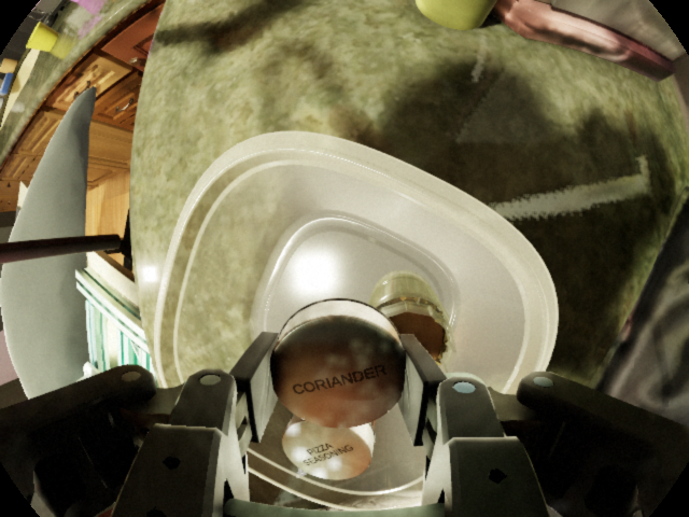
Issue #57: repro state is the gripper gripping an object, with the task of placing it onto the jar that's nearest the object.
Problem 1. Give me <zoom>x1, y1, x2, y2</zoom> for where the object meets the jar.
<zoom>190, 147, 560, 517</zoom>
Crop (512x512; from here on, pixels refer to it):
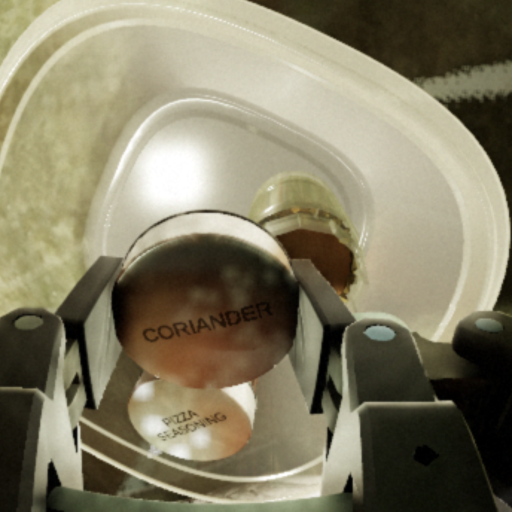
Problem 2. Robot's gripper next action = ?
Tilt the object's tail end 11.1° to the left and 2.5° nearer to the camera, pivoting on its leading end. Move the object 24.3 mm to the right. Then guide it straight on.
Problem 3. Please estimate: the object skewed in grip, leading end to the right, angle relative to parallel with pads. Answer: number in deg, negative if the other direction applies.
-0.4
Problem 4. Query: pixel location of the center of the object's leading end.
[207, 291]
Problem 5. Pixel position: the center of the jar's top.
[301, 289]
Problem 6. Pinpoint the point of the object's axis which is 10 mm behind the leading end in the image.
[206, 312]
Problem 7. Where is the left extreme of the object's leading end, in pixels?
[120, 281]
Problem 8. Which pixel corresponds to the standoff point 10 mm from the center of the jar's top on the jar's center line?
[302, 307]
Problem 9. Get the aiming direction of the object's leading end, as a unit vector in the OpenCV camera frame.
[-0.01, -0.17, 0.99]
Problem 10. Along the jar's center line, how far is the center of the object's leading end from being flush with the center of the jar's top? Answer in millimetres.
8.7 mm
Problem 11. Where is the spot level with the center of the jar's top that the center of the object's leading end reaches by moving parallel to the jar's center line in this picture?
[213, 277]
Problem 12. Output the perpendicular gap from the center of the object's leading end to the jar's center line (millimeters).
24.3
